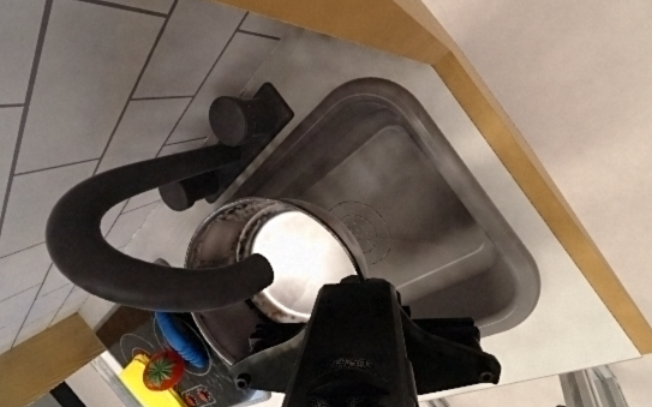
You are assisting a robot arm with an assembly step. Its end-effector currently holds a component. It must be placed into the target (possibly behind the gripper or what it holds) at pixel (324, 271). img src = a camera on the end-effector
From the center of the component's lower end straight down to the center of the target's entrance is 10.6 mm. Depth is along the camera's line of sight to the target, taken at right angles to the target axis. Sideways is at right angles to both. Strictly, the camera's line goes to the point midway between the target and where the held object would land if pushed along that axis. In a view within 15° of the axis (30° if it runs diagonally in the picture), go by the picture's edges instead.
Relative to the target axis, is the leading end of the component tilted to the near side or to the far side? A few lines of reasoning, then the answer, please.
If it were straight, the component would be seen about 46° from end-on
It's seen about 34° from end-on
Its rear end leans 46 - 34 = 12° to the near side, so its leading end points to the far side
Final answer: Far side
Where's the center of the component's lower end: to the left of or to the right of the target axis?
Left
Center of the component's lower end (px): (302, 265)
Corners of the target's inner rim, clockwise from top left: (191, 249), (370, 72), (543, 307), (299, 383)
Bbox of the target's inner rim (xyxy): [191, 72, 543, 383]
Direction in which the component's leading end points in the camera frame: [0.24, -0.21, 0.95]
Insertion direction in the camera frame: [0.38, -0.34, 0.86]
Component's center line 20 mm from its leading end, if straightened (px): (286, 281)
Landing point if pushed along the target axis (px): (310, 257)
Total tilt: 12°
